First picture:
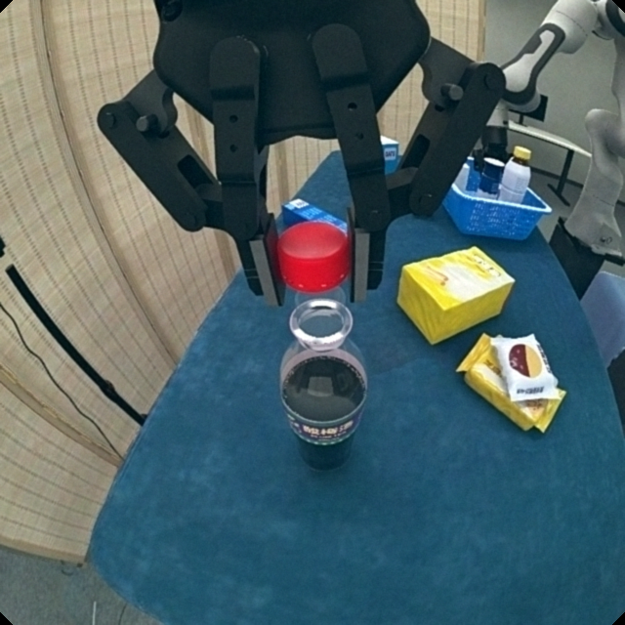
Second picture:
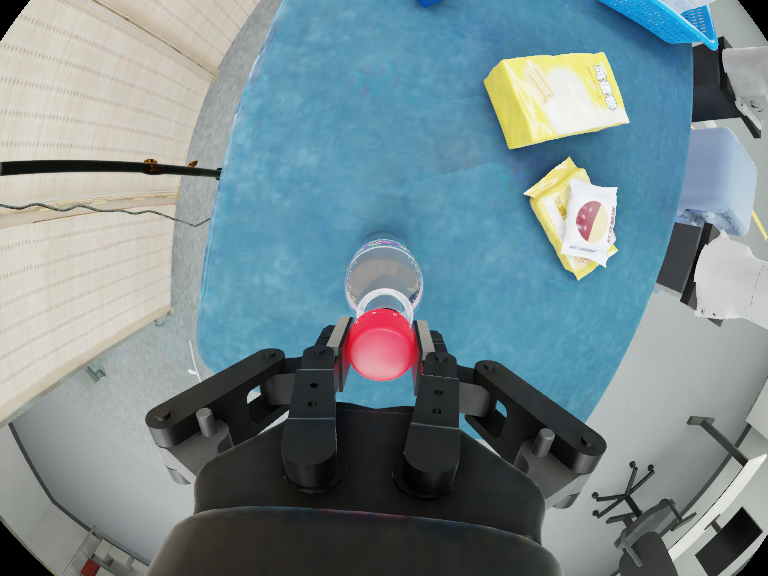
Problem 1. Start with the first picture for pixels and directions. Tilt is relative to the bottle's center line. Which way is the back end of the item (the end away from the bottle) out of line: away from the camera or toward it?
Toward it
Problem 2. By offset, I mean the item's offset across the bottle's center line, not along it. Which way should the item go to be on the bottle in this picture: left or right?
right
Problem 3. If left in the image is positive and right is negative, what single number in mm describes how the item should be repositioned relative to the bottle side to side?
-2 mm
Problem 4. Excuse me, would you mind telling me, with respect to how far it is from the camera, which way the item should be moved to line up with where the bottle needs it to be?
Nearer the camera
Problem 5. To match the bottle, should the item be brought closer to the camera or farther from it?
Closer
